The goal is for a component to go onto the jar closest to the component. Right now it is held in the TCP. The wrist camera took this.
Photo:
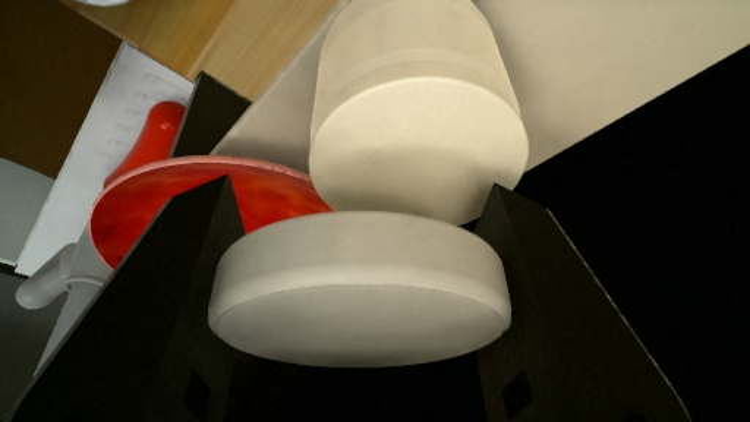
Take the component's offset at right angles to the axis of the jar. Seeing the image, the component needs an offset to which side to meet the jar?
The right
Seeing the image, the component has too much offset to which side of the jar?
The left
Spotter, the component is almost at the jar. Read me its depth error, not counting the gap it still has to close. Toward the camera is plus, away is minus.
-6 mm
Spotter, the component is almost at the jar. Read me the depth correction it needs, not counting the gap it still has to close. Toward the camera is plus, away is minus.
+6 mm
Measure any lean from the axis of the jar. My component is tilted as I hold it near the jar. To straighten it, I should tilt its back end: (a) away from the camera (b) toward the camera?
b
